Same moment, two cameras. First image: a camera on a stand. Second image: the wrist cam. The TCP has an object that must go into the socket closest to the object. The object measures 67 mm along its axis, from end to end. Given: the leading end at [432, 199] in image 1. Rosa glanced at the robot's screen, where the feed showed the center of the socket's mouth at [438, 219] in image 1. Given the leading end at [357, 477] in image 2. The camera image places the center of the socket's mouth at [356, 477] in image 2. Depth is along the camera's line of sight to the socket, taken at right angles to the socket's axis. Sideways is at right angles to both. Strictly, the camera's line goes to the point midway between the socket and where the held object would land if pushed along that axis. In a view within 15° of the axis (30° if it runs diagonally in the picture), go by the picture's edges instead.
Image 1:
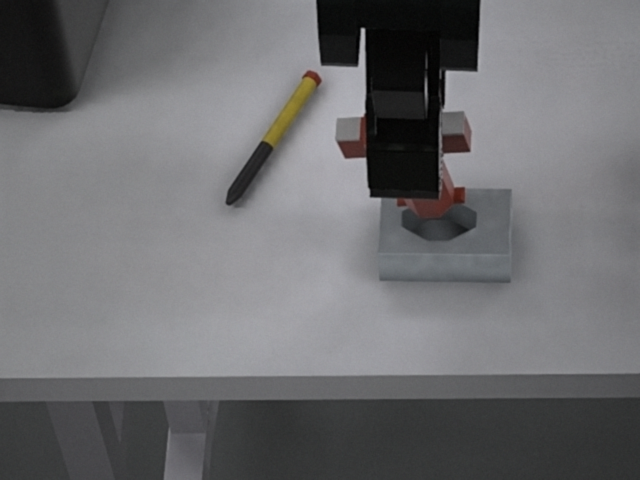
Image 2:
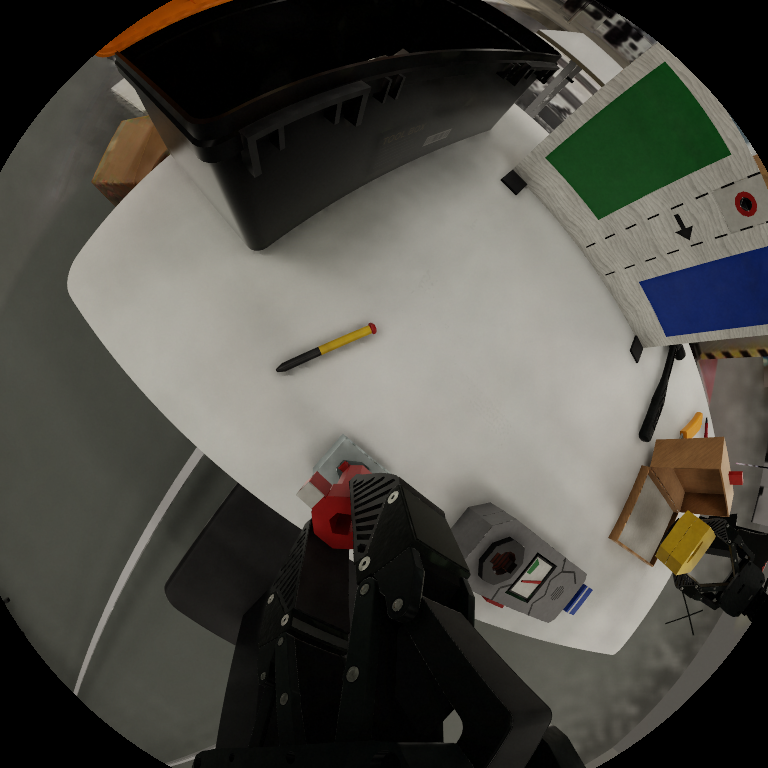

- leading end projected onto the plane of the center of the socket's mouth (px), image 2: [355, 473]
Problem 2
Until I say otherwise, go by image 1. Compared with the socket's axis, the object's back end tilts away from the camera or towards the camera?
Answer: towards
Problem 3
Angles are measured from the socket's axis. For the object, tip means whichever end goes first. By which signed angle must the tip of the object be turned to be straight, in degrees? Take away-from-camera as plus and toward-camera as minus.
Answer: -11°
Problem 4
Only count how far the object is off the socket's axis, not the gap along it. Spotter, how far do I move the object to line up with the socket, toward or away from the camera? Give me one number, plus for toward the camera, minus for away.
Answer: +2.6 mm
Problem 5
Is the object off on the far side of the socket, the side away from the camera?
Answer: Yes
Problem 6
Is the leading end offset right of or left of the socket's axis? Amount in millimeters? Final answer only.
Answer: left, 2.4 mm
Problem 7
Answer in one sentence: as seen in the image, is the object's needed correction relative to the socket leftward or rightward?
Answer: Its needed correction is rightward.
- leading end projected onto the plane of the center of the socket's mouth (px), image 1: [433, 214]
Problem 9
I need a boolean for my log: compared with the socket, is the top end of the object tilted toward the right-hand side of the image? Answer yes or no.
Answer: no
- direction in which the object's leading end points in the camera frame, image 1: [0.24, 0.42, 0.87]
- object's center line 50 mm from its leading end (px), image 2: [347, 509]
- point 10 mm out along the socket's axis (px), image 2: [358, 481]
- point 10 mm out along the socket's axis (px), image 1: [438, 204]
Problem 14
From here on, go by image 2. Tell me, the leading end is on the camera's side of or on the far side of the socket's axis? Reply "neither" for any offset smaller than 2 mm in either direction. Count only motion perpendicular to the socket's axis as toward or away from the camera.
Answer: camera's side
